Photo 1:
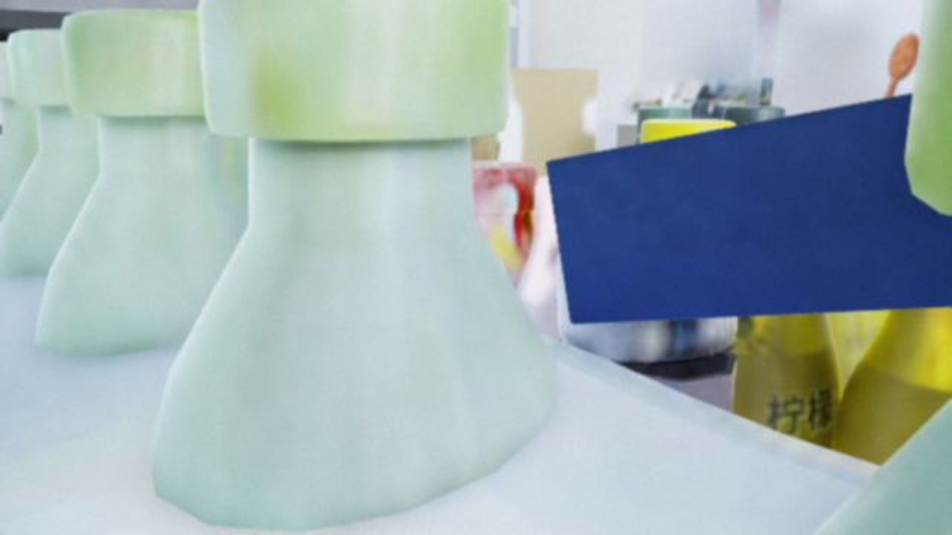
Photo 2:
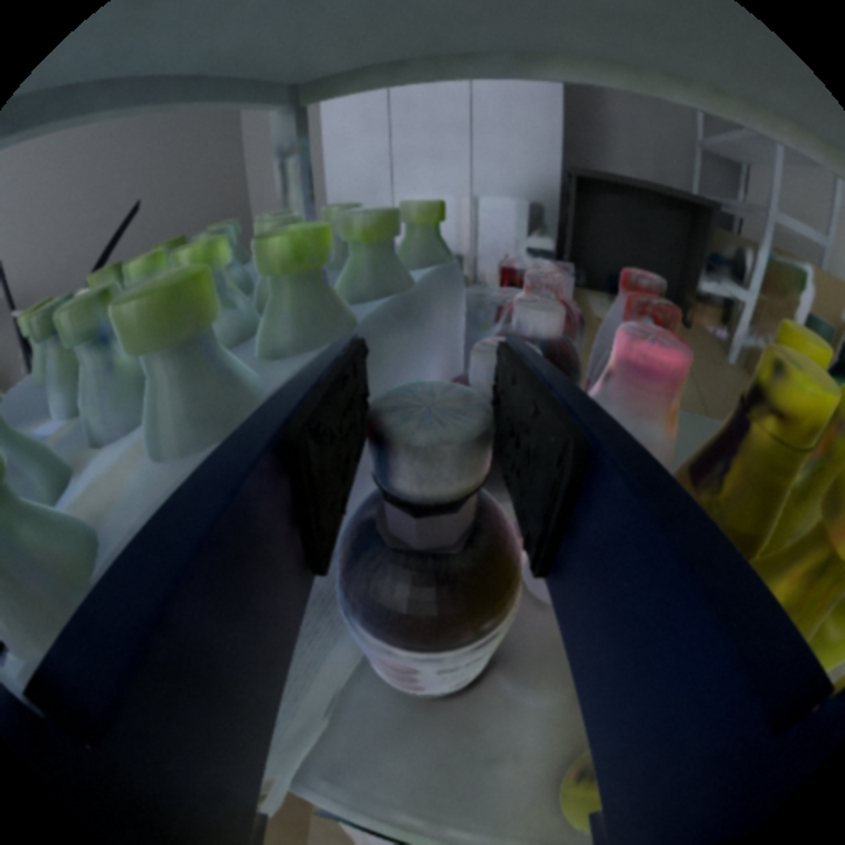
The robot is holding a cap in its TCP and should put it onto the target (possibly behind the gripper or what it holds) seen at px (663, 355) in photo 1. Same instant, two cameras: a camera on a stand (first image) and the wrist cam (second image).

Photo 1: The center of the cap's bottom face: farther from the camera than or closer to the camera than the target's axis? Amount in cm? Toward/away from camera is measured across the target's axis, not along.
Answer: 0.2 cm farther

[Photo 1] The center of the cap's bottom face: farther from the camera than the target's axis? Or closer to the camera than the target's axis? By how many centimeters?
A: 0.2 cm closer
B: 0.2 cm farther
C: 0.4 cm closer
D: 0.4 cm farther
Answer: B

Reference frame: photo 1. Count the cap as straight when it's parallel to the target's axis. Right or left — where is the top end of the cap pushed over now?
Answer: It is pushed over to the left.

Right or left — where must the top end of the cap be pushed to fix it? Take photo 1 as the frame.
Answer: It must be pushed to the right.

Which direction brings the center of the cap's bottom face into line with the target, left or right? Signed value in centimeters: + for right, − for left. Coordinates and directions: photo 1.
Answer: 0.3

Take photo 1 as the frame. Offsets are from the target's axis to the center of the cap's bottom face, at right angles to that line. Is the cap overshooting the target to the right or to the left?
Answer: left

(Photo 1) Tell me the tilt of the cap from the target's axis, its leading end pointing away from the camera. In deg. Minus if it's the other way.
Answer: -2

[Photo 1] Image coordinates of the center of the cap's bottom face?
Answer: (646,339)

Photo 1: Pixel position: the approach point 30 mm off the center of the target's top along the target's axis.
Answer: (673,191)

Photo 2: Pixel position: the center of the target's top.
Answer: (428,479)

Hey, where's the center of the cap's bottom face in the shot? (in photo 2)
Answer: (429,464)

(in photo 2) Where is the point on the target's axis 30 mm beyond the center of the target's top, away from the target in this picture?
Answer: (426,384)

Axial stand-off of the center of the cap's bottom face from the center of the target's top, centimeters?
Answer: 0.2 cm

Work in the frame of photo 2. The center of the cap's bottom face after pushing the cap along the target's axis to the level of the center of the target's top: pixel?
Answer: (430,470)

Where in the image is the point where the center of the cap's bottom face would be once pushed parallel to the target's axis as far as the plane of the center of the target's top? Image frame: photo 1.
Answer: (645,351)

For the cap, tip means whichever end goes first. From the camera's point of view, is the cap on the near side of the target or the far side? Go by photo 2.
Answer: The far side.
